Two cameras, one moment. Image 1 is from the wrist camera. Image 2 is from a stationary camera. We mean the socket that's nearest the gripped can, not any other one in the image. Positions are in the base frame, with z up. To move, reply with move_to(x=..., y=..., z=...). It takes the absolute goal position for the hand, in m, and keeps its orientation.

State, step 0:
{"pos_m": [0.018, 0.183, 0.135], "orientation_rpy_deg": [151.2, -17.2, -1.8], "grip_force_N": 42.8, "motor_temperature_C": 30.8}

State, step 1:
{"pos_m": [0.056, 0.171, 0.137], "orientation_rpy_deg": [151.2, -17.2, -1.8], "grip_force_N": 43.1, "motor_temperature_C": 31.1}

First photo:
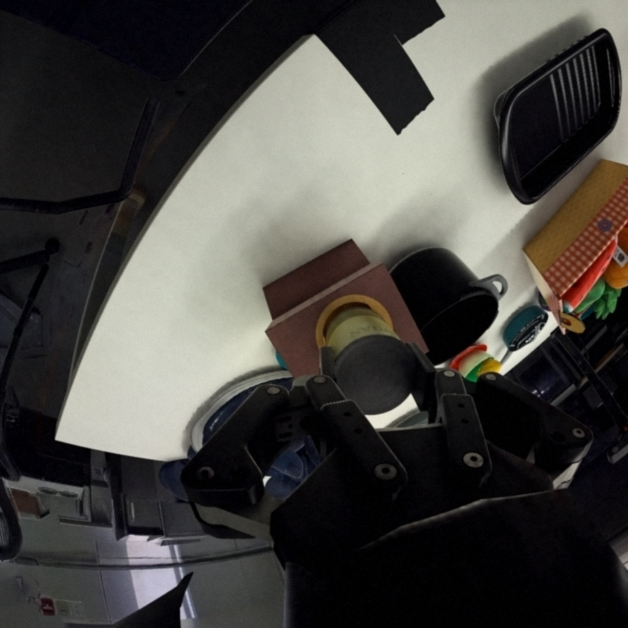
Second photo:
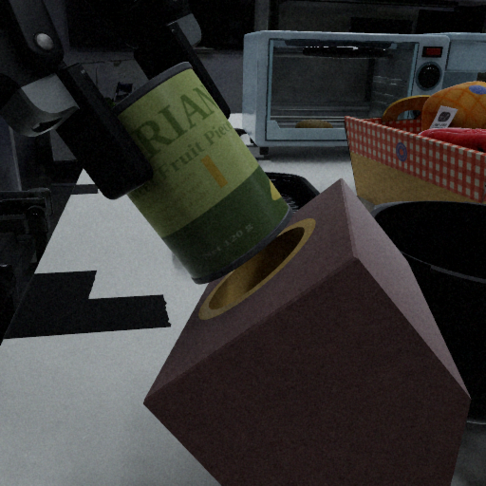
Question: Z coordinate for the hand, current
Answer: 0.137 m
